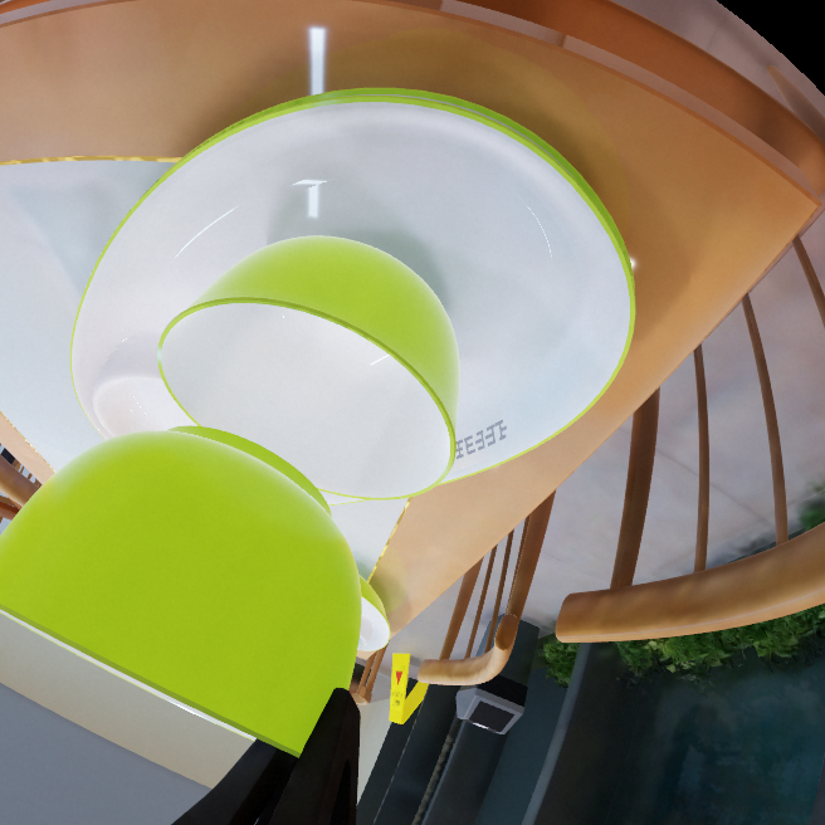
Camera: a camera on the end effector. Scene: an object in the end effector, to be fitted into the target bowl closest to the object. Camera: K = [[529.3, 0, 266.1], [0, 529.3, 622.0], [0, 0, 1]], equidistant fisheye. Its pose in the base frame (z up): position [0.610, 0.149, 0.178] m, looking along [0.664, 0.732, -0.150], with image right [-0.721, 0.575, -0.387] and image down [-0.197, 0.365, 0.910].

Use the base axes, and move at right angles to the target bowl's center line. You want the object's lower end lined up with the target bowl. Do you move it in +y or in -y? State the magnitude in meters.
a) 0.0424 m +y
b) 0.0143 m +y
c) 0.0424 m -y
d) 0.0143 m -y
b

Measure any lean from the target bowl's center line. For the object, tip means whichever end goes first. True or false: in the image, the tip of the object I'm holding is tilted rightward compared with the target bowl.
True

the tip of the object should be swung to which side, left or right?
left

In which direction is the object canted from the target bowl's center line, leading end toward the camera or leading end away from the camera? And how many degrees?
away, 4 degrees

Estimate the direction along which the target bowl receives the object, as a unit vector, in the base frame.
[0.00, 0.00, -1.00]

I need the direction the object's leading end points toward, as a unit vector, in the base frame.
[0.02, 0.08, -1.00]

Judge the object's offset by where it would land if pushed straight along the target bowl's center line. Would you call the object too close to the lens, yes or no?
Yes

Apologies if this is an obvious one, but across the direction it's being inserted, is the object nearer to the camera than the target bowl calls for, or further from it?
nearer
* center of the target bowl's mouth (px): (299, 416)
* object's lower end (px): (240, 489)
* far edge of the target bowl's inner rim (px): (270, 470)
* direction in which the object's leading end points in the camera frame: [0.41, -0.88, 0.22]
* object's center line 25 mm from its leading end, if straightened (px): (207, 561)
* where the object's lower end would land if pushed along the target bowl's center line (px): (290, 389)
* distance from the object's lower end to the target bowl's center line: 0.0156 m
